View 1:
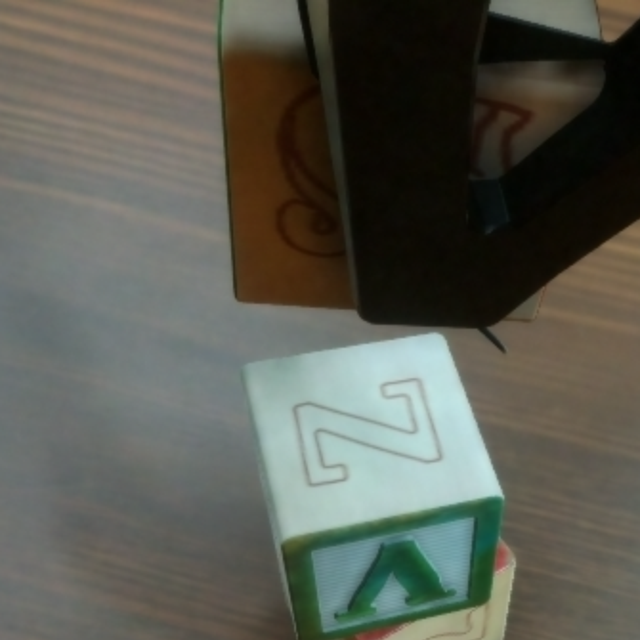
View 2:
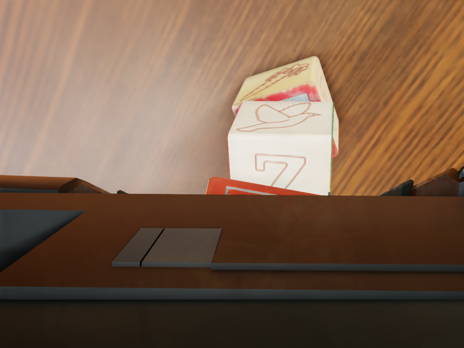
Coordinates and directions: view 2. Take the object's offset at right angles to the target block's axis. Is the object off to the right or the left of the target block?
It's off to the left.
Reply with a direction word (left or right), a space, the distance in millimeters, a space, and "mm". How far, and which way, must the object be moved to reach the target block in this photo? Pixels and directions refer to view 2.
right 1 mm
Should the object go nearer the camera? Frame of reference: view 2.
No
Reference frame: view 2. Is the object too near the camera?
Yes
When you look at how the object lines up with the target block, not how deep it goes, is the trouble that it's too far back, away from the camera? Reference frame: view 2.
No
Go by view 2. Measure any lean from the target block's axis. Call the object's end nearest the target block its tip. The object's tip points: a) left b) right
a
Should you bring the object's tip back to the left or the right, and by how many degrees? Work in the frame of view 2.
The right, 6°
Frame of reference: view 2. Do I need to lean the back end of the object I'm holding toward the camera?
No.
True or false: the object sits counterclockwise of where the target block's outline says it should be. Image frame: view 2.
False.
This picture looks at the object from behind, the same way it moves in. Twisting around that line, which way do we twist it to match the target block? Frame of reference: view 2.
Counterclockwise.
